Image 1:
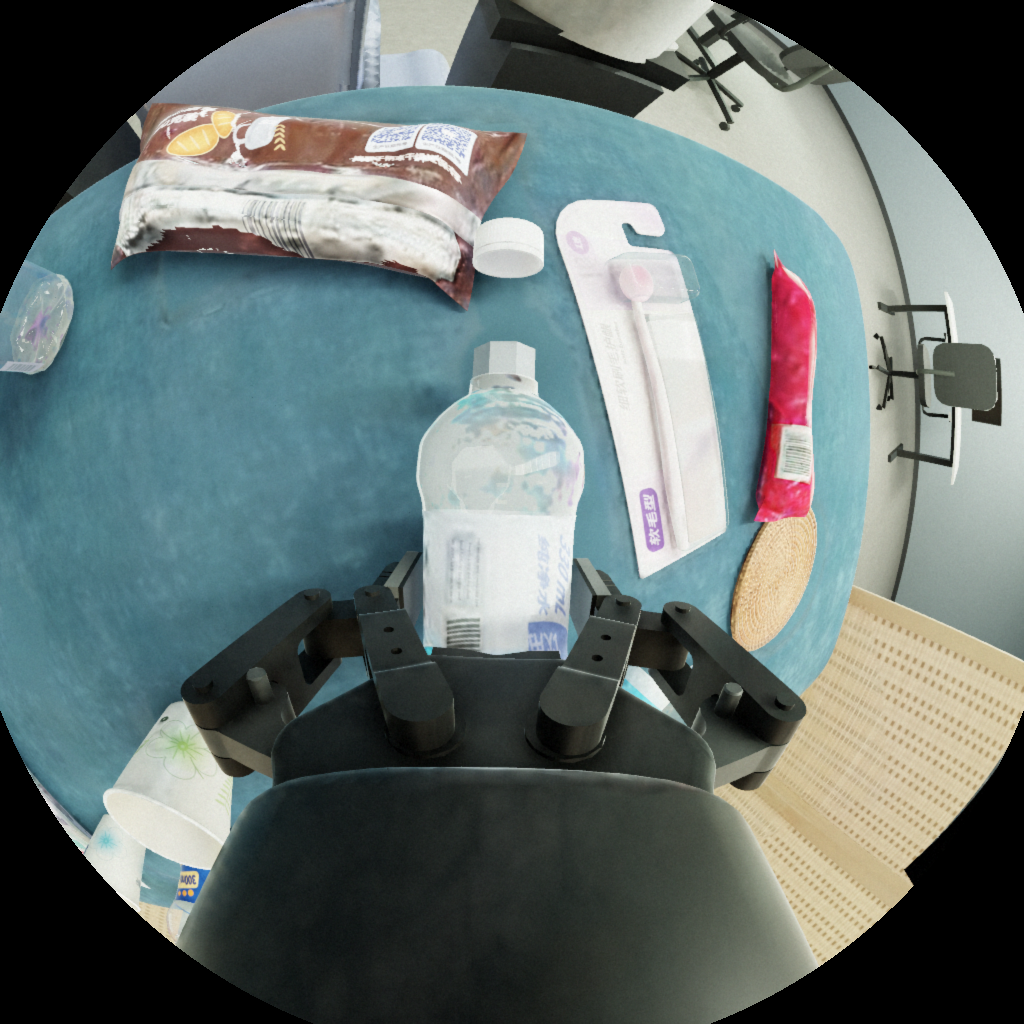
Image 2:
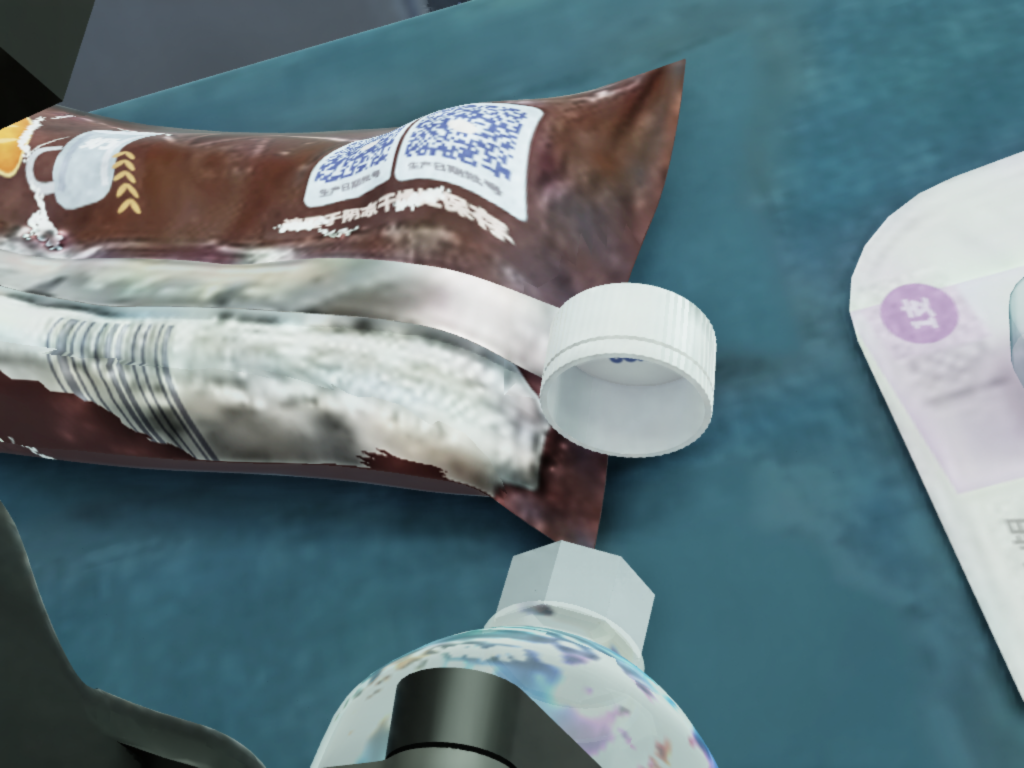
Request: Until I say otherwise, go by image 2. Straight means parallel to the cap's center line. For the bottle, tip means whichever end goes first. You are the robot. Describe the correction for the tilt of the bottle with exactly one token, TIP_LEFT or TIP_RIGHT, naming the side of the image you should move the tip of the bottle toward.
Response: TIP_LEFT

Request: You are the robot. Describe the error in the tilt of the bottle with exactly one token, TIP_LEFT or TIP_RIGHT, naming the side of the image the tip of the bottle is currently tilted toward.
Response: TIP_RIGHT

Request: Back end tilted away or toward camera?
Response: toward

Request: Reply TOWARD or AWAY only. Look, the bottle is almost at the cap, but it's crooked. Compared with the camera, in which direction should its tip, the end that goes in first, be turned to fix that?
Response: TOWARD

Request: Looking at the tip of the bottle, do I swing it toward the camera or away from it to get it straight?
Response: Toward

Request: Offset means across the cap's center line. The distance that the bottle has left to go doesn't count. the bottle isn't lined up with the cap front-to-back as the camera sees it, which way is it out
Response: forward, toward the camera

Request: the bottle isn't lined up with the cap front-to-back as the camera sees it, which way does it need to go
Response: back, away from the camera

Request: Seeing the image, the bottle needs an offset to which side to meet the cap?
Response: The right

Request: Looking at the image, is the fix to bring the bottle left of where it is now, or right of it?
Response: The fix is to bring it right.
